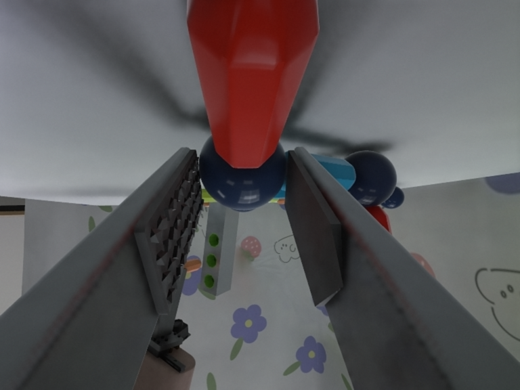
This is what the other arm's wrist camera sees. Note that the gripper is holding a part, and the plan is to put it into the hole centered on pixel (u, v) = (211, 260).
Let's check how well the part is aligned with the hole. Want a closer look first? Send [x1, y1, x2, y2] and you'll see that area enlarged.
[150, 220, 250, 320]
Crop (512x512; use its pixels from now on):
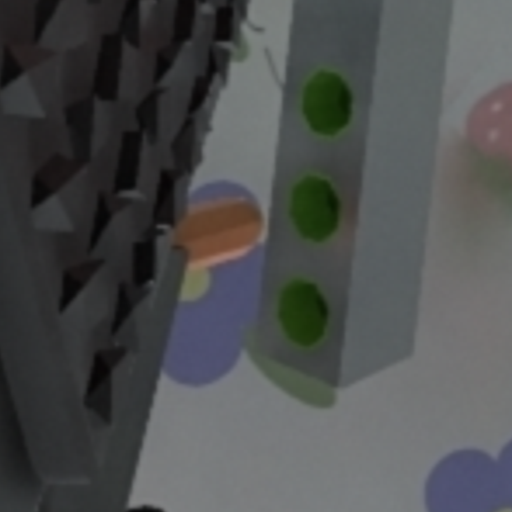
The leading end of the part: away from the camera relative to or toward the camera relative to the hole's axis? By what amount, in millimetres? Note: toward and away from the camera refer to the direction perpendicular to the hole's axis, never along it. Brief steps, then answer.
Leading end at (251, 221), hole at (314, 208)
Gap along the axis ≈ 13.9 mm
Pushed straight in, it lands at (283, 213)
Its miss has a component of 31.2 px away from the camera
Scale that way ≈ 2.29 px/mm
Offset = 31.2 / 2.29 = 13.6 mm
Final answer: 13.6 mm away
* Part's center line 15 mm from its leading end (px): (214, 231)
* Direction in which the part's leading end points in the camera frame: [0.52, 0.06, 0.85]
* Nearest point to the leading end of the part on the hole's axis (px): (282, 216)
